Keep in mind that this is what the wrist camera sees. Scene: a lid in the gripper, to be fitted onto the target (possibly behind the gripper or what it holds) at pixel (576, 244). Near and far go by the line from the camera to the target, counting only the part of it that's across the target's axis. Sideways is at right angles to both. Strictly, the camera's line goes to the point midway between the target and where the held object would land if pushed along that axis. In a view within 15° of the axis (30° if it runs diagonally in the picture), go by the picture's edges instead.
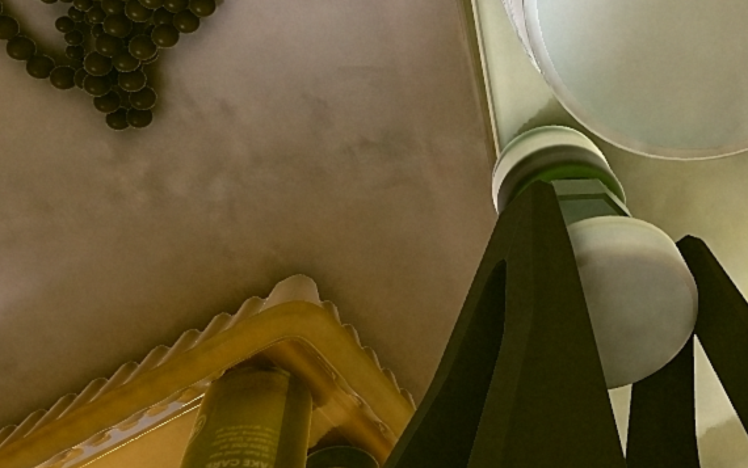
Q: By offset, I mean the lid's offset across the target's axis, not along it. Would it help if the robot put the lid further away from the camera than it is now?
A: Yes
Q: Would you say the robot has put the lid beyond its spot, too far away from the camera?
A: No
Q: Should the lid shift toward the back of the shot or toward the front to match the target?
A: Toward the back
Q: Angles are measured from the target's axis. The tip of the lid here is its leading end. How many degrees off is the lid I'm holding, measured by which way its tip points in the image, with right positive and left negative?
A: 2°
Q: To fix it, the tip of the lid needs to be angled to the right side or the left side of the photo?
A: It needs to be angled to the left side.
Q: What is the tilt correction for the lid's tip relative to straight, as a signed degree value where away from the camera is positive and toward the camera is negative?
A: +2°
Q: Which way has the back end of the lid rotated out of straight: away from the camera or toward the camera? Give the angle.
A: Away from the camera, 2°
